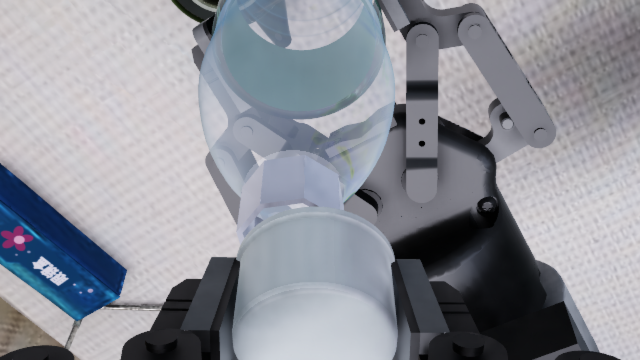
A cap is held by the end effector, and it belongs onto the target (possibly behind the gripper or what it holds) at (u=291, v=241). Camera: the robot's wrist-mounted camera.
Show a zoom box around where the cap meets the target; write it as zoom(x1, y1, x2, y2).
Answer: zoom(150, 20, 490, 360)
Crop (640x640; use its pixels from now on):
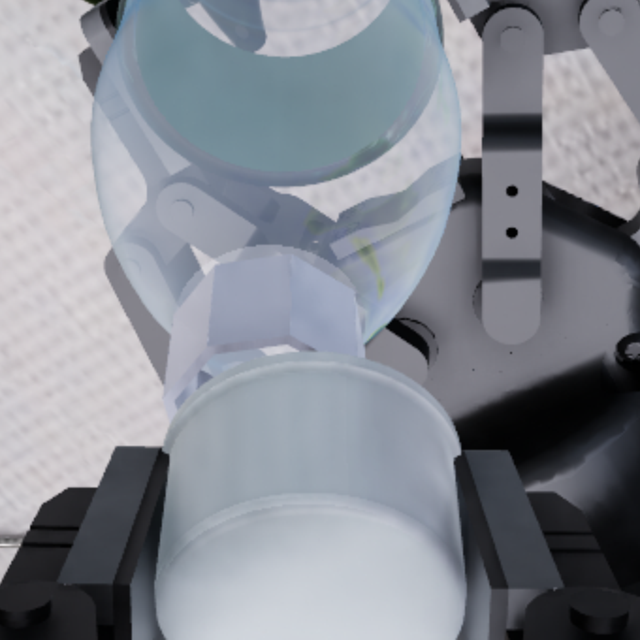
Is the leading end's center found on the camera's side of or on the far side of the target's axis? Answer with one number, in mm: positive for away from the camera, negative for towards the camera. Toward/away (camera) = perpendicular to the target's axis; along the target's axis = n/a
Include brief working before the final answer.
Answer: Leading end at (311, 464), target at (267, 417)
Gap along the axis ≈ 18.3 mm
Pushed straight on, it lands at (311, 363)
Its miss has a component of 55.2 px towards the camera
Scale that way ≈ 6.0 px/mm
Offset = 55.2 / 6.0 = 9.2 mm
So: -9.2
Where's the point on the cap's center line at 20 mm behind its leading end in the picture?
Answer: (310, 602)
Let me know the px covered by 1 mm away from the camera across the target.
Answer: 5.8
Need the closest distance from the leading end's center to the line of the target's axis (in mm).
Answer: 10.7 mm
